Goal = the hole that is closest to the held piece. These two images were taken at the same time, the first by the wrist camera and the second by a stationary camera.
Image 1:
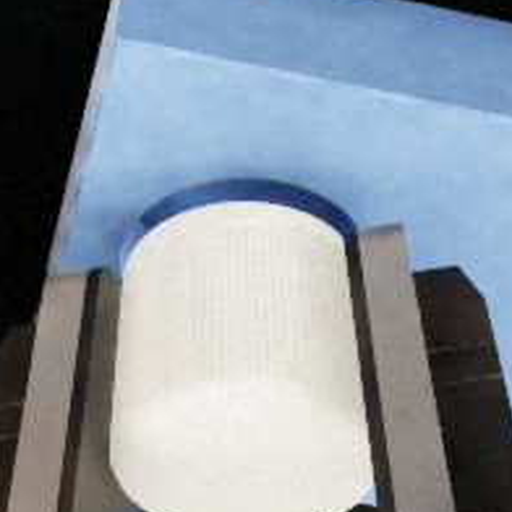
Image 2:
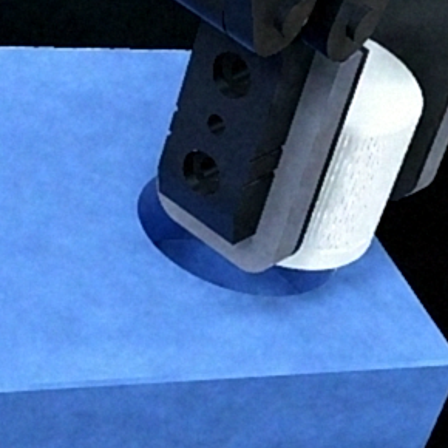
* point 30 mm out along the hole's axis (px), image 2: (296, 66)
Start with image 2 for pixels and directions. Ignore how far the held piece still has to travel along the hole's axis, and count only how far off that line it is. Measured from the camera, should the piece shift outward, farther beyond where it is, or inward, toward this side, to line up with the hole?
Outward
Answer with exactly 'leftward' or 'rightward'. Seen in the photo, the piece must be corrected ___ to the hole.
leftward
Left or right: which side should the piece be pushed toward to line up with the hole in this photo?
left
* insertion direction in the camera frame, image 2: [-0.27, 0.79, 0.55]
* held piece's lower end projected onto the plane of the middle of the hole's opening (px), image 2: (263, 250)
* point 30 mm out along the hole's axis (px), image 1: (247, 472)
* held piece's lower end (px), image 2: (278, 208)
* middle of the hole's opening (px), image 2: (239, 228)
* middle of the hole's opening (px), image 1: (243, 267)
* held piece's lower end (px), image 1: (242, 285)
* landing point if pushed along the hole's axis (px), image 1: (241, 236)
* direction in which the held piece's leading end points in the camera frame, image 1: [0.02, -0.63, 0.77]
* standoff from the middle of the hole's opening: 8.1 mm
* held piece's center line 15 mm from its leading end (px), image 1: (244, 388)
